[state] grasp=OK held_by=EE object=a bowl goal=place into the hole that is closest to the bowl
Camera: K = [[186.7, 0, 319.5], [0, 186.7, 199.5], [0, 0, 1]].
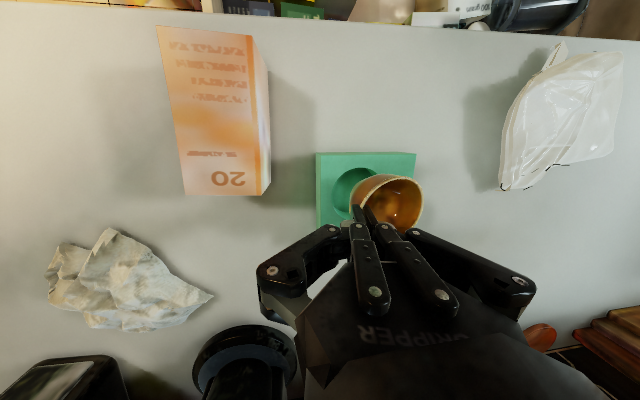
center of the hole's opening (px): [358, 195]
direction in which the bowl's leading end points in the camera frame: [-0.32, -0.39, 0.86]
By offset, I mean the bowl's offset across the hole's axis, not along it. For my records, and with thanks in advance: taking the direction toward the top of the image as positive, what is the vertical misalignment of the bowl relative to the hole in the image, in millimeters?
+3.6 mm
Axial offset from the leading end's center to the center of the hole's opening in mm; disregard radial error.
Hard to tell at this size: roughly 0 to 15 mm. A closer look would help.
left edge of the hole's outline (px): [331, 196]
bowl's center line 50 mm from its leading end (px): [391, 213]
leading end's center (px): [363, 194]
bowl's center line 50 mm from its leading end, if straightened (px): [383, 209]
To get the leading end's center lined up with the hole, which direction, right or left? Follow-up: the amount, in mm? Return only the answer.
left, 3.8 mm
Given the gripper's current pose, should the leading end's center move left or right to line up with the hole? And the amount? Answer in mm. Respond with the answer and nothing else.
left, 3.8 mm
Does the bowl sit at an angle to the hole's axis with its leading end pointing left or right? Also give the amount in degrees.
left, 11°
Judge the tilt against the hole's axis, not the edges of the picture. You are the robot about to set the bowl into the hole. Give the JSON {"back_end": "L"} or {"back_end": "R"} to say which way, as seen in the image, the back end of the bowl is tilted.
{"back_end": "R"}
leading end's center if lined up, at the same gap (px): [360, 197]
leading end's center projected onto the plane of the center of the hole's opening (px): [361, 192]
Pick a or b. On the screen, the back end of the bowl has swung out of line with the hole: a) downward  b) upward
a
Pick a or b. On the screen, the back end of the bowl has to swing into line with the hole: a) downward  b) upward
b
